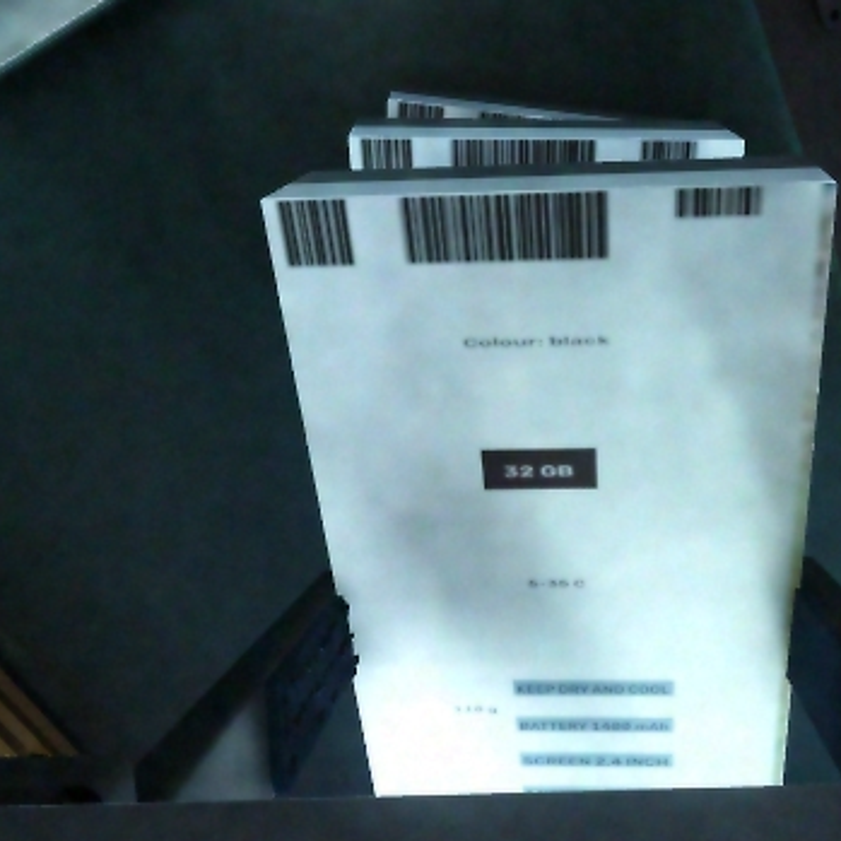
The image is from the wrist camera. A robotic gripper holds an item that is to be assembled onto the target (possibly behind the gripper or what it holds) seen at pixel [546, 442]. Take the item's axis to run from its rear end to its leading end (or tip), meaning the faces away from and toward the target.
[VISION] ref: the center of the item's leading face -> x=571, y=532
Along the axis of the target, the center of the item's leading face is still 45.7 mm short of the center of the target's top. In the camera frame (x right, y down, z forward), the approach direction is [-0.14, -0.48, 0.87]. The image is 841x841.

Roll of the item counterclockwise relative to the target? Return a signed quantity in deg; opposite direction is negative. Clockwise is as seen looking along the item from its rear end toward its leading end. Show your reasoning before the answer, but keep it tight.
Across its leading end, its midline runs from x=369, y=534 to x=778, y=531
Matched to the target, that would run from x=368, y=522 to x=776, y=543
So it's rolled about 4° counterclockwise
Answer: 4
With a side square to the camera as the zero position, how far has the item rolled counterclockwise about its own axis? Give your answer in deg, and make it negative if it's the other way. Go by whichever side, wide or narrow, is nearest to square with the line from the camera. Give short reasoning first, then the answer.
Across its leading end, its midline runs from x=369, y=534 to x=778, y=531
Square to the camera, that would run from x=367, y=513 to x=775, y=551
So it's rolled about 7° counterclockwise
Answer: 7
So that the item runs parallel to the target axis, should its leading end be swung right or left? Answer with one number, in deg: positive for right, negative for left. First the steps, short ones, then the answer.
Leading end at x=571, y=532
20 mm back along its center line: x=566, y=588
If it were straight, that would be at x=585, y=592
The difference has a component of 17.7 px left
At about 5.16 px/mm, that's 17.7 / 5.16 = 3.4 mm
Its rear end leans asin(3.4 / 20) = 10° that way, so its leading end points right
Answer: -10
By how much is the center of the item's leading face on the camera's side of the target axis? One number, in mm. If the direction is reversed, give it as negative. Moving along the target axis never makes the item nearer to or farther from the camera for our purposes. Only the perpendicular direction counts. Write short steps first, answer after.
Leading end at x=571, y=532, target at x=546, y=442
Gap along the axis ≈ 45.7 mm
Pushed straight on, it lands at x=547, y=430
Its miss has a component of 11.5 px towards the camera
Scale that way ≈ 3.34 px/mm
Offset = 11.5 / 3.34 = 3.4 mm
Answer: 3.4
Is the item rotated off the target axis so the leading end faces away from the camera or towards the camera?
away
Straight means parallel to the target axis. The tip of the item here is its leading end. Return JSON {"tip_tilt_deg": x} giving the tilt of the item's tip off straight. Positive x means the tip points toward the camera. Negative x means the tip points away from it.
{"tip_tilt_deg": -5}
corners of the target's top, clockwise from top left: x=346, y=134, x=747, y=137, x=683, y=652, x=394, y=674
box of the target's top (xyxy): [346, 134, 747, 674]
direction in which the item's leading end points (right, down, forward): [0.05, -0.44, 0.90]
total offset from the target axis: 3.6 mm
